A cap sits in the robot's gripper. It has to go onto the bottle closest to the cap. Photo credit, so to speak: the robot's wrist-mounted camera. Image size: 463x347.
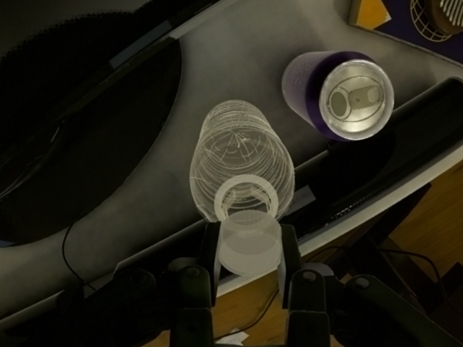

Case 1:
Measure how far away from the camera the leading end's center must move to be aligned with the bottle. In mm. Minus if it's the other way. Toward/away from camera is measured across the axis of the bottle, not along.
-7.1
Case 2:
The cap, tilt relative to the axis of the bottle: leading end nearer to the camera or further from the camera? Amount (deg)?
9° nearer
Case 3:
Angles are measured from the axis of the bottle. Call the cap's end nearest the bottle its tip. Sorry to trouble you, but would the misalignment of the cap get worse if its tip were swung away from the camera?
No
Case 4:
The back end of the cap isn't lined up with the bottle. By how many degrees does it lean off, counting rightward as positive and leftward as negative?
-6°
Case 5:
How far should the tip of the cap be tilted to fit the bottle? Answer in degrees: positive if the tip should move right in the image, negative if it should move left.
-6°
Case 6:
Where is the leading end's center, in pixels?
(250, 235)
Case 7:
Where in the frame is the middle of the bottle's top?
(247, 216)
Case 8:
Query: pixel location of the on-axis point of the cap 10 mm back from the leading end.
(250, 249)
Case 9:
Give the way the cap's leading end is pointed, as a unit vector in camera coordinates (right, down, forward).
[0.01, -0.43, 0.90]
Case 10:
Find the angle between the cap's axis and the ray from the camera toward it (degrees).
40
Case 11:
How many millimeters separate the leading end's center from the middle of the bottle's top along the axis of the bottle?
5.0 mm
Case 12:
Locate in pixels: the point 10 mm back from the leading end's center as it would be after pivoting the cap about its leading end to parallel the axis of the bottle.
(252, 246)
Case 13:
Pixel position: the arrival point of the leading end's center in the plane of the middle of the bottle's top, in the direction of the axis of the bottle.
(249, 229)
